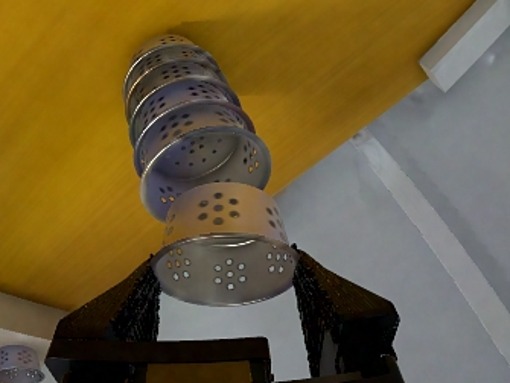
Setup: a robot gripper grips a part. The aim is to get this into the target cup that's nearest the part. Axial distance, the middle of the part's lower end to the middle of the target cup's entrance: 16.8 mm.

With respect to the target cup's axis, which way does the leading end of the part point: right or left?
right
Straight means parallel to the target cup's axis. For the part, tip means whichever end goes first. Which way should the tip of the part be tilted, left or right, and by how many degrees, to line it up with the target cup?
Left, 16 degrees
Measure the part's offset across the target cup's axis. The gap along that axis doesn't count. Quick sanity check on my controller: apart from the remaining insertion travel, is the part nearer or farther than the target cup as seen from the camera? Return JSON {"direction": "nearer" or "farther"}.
{"direction": "farther"}
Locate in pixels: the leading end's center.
(223, 216)
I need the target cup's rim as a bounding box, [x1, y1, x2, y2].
[146, 132, 267, 224]
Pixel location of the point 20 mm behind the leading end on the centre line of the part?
(225, 249)
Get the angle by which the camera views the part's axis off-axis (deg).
54°
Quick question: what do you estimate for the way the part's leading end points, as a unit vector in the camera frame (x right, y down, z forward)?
[-0.07, -0.74, 0.67]
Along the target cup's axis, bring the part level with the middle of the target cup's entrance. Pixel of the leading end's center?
(215, 194)
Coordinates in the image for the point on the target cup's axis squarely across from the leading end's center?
(217, 205)
